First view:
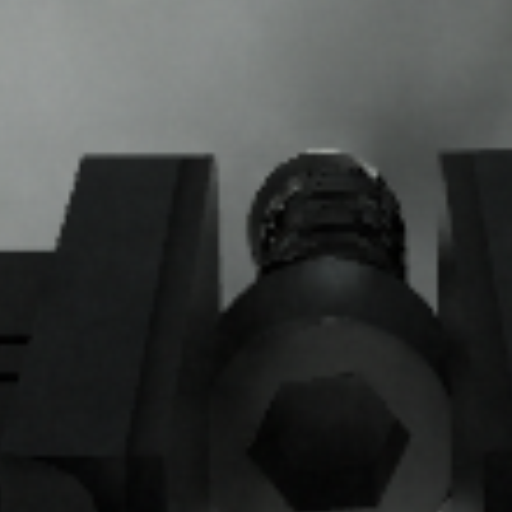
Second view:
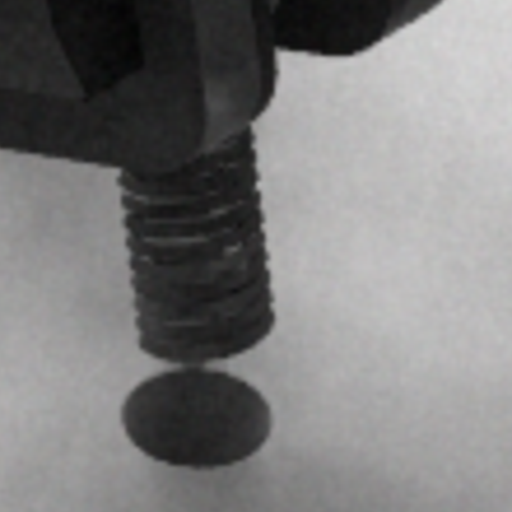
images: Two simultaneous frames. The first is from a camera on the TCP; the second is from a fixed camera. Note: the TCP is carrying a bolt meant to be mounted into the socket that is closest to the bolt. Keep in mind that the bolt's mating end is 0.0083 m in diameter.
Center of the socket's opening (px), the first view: (323, 228)
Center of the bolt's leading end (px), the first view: (333, 231)
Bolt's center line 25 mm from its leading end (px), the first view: (328, 416)
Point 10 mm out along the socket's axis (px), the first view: (341, 243)
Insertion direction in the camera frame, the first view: [-0.11, 0.14, 0.98]
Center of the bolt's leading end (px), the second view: (207, 334)
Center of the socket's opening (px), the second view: (197, 416)
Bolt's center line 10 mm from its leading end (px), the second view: (189, 178)
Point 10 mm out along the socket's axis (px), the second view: (204, 285)
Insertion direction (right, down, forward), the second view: [-0.04, 0.86, 0.51]
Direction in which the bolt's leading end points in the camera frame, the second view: [0.11, 0.96, 0.27]
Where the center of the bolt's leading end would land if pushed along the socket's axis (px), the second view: (202, 418)
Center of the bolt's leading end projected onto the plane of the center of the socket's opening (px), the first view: (322, 222)
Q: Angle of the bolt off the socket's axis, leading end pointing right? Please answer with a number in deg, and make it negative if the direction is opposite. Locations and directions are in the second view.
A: 9
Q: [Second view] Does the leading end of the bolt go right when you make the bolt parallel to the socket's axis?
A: No
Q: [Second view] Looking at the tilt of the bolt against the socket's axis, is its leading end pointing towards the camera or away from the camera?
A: Towards
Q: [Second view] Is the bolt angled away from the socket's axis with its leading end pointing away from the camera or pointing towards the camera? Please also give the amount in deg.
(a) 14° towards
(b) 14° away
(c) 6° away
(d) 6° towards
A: a
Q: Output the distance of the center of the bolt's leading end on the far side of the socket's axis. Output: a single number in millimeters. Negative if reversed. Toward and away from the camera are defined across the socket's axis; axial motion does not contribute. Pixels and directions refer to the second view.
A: -0.2
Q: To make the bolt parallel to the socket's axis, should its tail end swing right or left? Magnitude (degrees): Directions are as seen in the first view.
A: Right, 6°
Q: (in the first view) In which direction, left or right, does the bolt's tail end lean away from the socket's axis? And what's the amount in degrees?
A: Left, 6°
